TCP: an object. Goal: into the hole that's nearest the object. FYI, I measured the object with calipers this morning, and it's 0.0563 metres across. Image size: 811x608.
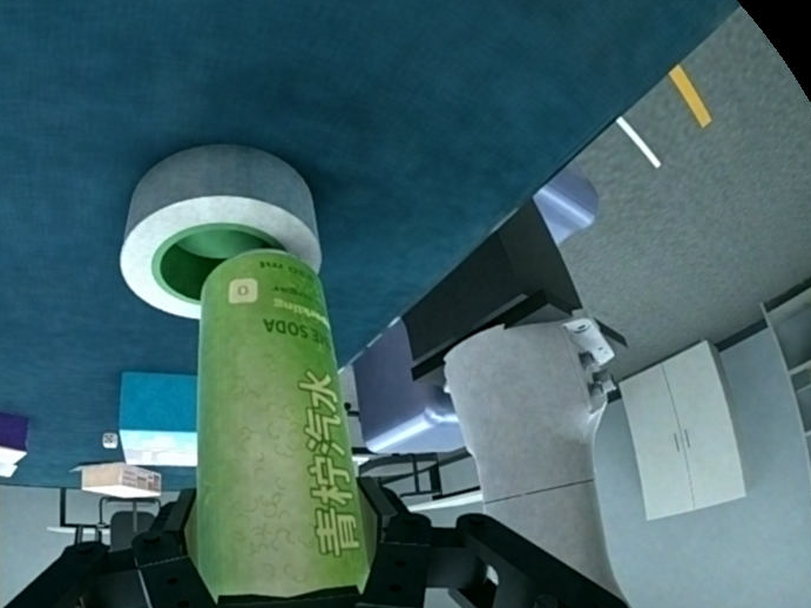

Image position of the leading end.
(261, 286)
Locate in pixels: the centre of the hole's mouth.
(220, 270)
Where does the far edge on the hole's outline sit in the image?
(223, 302)
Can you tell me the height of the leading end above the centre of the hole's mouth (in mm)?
7.2
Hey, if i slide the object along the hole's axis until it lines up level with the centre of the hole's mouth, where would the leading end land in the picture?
(260, 274)
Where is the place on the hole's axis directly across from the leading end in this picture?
(220, 282)
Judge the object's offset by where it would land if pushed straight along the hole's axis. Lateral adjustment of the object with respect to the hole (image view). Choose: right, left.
Left
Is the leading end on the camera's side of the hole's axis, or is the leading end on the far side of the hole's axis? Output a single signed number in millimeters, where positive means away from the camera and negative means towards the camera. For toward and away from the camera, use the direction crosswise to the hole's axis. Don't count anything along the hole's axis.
+4.8
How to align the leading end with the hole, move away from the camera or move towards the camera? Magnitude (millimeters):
4.8 mm towards
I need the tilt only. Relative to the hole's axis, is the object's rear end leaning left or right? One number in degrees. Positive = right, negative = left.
0
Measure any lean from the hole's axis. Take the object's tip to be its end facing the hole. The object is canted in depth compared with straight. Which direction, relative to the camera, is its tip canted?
Away from the camera
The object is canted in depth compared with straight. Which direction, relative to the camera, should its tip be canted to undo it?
Toward the camera
